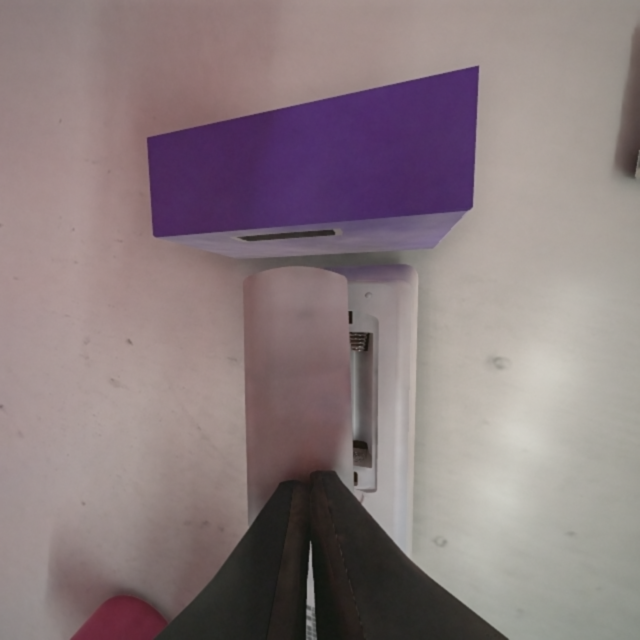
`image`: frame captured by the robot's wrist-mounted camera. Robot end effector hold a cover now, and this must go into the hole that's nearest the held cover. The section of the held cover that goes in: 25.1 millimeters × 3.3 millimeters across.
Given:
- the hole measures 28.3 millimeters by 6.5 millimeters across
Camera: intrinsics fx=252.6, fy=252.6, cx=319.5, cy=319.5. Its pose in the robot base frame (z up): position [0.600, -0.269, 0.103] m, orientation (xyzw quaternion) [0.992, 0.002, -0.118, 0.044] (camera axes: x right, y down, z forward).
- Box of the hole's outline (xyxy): [235, 229, 337, 241]

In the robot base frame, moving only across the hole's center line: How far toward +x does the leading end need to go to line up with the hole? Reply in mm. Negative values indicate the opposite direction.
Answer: -6

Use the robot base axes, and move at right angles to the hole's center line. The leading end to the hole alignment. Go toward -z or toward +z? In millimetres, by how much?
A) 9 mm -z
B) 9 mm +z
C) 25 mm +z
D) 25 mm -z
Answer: A
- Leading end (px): (295, 267)
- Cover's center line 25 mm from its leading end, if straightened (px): (297, 367)

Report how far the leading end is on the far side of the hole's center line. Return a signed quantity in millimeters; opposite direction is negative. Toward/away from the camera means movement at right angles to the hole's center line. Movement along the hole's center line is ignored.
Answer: -11

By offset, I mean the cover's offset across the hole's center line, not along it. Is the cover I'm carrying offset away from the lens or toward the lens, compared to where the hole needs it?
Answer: It's offset toward the lens.

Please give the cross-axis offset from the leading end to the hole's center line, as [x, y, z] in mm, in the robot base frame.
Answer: [-5.9, 0.0, -9.1]
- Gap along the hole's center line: 10 mm

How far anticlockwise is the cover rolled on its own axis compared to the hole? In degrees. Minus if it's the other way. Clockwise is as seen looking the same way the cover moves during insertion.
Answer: -19
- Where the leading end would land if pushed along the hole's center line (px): (294, 225)

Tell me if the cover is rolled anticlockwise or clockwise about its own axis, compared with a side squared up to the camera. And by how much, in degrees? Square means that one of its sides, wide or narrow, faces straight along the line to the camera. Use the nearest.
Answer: 1° anticlockwise

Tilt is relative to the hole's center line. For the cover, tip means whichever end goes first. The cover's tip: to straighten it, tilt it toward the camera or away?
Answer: Toward, by 6°.

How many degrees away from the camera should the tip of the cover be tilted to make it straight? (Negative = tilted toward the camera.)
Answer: -6°
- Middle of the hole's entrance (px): (285, 235)
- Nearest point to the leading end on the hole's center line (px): (286, 271)

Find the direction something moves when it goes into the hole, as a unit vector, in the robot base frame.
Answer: [0.00, 1.00, 0.00]
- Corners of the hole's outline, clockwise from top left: (235, 236), (332, 229), (337, 235), (247, 241)

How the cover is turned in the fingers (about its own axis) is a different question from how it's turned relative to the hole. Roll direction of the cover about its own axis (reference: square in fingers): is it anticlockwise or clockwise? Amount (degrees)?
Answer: 0°
